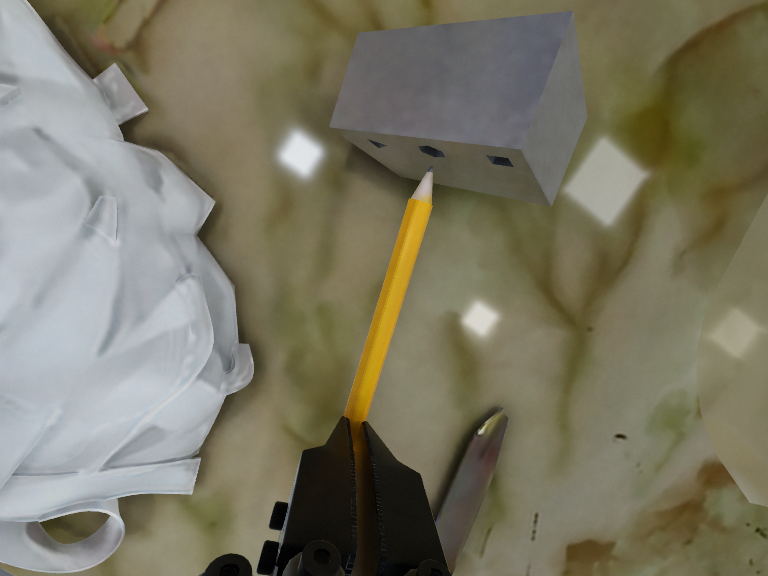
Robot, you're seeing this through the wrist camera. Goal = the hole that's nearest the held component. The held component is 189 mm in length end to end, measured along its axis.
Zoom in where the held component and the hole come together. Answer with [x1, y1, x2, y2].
[320, 120, 470, 270]
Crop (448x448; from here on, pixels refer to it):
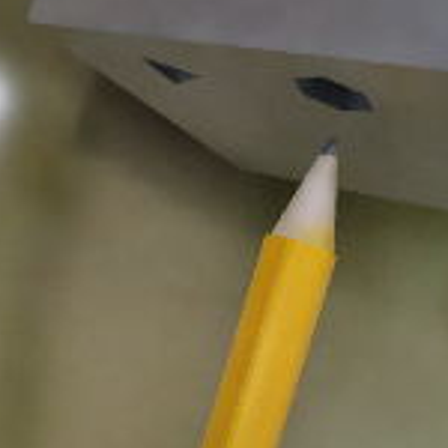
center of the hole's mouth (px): (333, 94)
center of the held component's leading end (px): (334, 138)
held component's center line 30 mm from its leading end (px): (248, 417)
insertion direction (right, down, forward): [0.33, -0.94, -0.12]
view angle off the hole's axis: 74°
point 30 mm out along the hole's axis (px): (237, 370)
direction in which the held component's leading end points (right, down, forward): [0.29, -0.95, -0.14]

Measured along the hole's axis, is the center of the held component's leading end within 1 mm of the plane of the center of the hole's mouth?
no
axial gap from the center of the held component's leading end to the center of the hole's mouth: 4.3 mm
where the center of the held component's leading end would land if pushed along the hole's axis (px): (348, 97)
